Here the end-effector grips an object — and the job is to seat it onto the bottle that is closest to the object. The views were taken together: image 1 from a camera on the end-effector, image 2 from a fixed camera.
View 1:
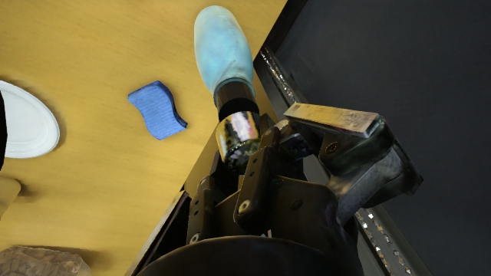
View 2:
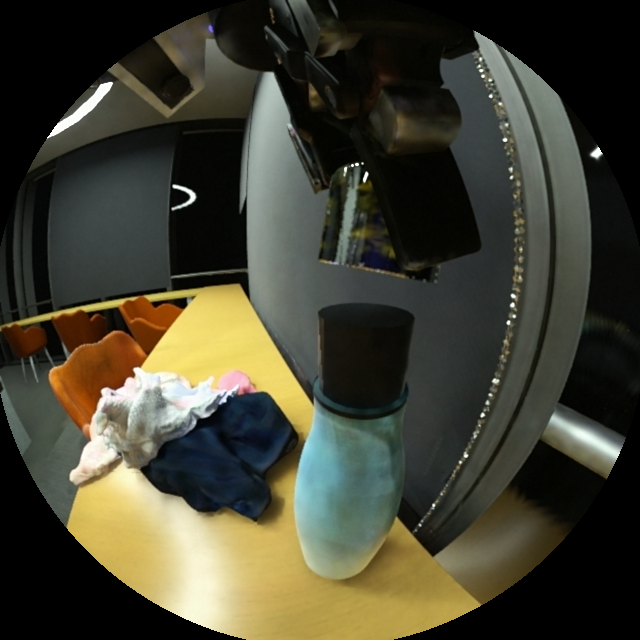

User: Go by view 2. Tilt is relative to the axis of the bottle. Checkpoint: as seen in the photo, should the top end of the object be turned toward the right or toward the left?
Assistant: left
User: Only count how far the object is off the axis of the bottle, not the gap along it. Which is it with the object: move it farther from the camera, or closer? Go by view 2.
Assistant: Move it farther from the camera, 3 mm.
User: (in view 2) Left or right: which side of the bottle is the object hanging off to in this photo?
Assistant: right
